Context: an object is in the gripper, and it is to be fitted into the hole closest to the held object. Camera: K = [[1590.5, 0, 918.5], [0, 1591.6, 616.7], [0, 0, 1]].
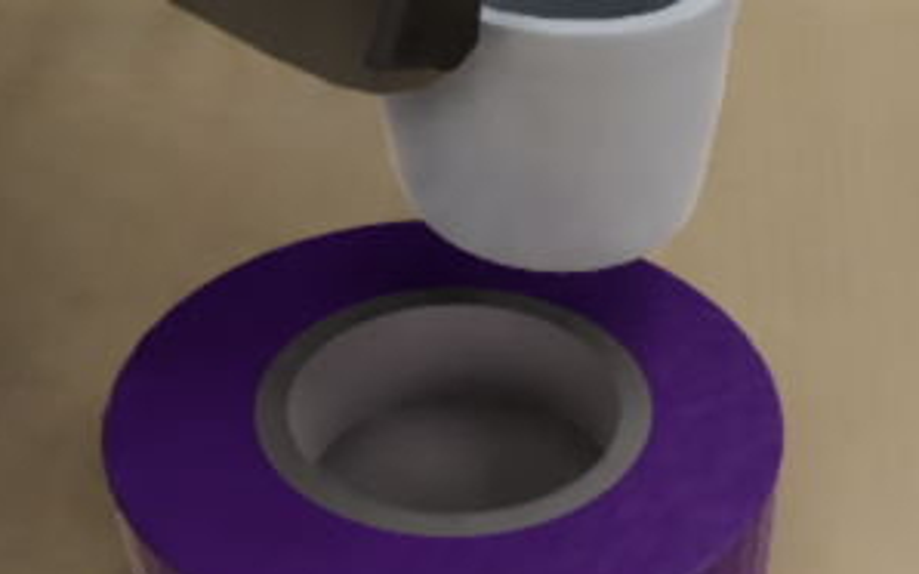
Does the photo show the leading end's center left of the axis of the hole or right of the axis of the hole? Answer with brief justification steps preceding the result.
Leading end at [550, 191], hole at [458, 402]
Gap along the axis ≈ 15.5 mm
Pushed straight in, it lands at [553, 335]
Its miss has a component of 98.2 px right
Scale that way ≈ 11.29 px/mm
Offset = 98.2 / 11.29 = 8.7 mm
Answer: Right
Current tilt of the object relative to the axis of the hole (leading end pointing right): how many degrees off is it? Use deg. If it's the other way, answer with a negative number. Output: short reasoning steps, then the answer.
Leading end at [550, 191]
10 mm back along its center line: [551, 87]
If it were straight, that would be at [548, 86]
The difference has a component of 2.4 px right
At about 12.45 px/mm, that's 2.4 / 12.45 = 0.2 mm
Its top leans asin(0.2 / 10) = 1° that way, so its leading end points left
Answer: -1
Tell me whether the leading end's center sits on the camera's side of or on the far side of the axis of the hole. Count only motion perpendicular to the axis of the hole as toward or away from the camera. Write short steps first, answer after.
Leading end at [550, 191], hole at [458, 402]
Gap along the axis ≈ 15.5 mm
Pushed straight in, it lands at [553, 335]
Its miss has a component of 66.7 px away from the camera
Scale that way ≈ 6.96 px/mm
Offset = 66.7 / 6.96 = 9.6 mm
Answer: Far side
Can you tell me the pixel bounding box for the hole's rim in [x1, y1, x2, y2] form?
[288, 304, 621, 513]
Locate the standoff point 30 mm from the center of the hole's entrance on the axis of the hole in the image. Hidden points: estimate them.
[434, 93]
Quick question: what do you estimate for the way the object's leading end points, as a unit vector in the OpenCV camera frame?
[-0.17, 0.67, 0.73]
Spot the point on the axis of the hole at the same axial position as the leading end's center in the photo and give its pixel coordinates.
[447, 255]
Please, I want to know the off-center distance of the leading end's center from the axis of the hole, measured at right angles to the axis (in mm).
12.9
